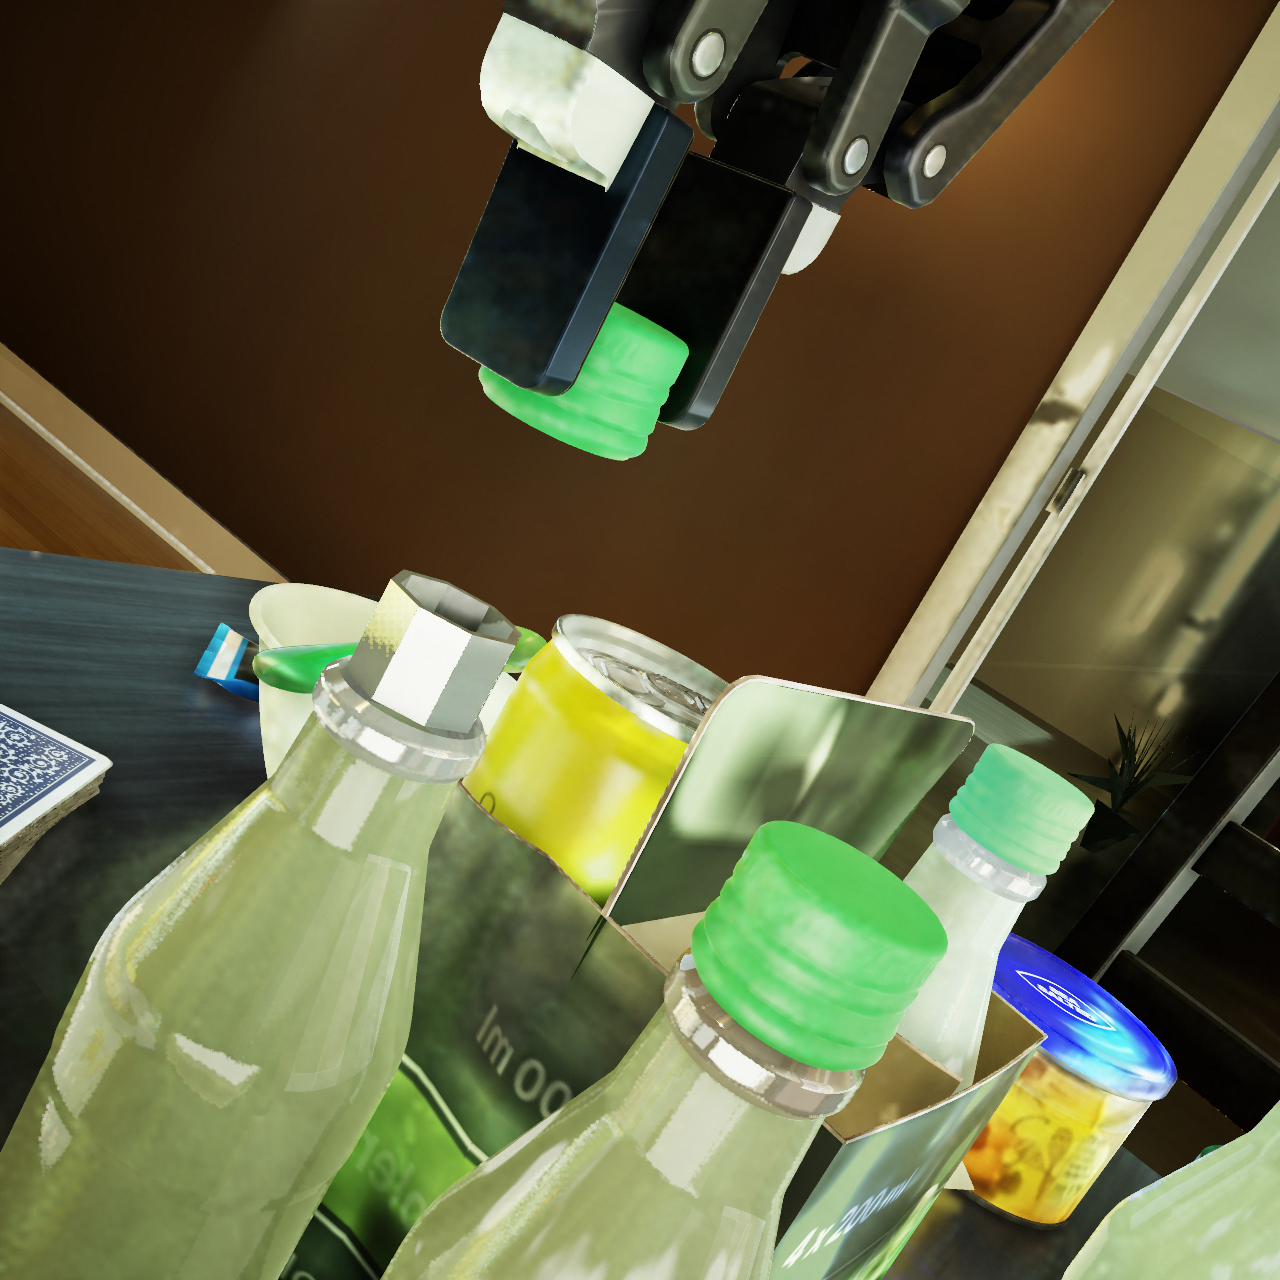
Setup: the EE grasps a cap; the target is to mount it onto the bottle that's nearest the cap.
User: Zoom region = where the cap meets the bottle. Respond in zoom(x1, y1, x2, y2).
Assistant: zoom(330, 220, 820, 710)
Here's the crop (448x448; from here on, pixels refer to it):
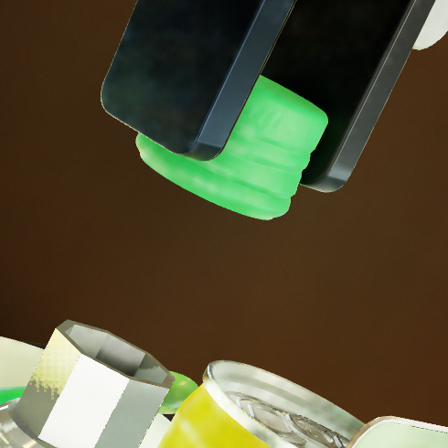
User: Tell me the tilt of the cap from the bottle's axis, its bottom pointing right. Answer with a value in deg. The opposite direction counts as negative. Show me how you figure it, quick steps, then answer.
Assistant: Bottom at [207, 185]
10 mm back along its center line: [234, 127]
If it were straight, that would be at [237, 128]
The difference has a component of 3.0 px left
At about 6.53 px/mm, that's 3.0 / 6.53 = 0.5 mm
Its rear end leans asin(0.5 / 10) = 3° that way, so its bottom points right
Answer: 3
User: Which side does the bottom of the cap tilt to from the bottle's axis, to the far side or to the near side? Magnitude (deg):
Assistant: Far side, 4°
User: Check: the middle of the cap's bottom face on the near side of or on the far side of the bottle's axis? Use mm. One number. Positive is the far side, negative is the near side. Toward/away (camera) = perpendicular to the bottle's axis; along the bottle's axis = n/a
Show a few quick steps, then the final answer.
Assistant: Bottom at [207, 185], bottle at [117, 353]
Gap along the axis ≈ 28.1 mm
Pushed straight on, it lands at [127, 339]
Its miss has a component of 16.7 px to the far side
Scale that way ≈ 1.58 px/mm
Offset = 16.7 / 1.58 = 10.6 mm
Answer: 10.6
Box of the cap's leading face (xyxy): [132, 148, 280, 224]
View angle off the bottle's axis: 75°
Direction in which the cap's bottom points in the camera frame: [-0.44, 0.85, 0.29]
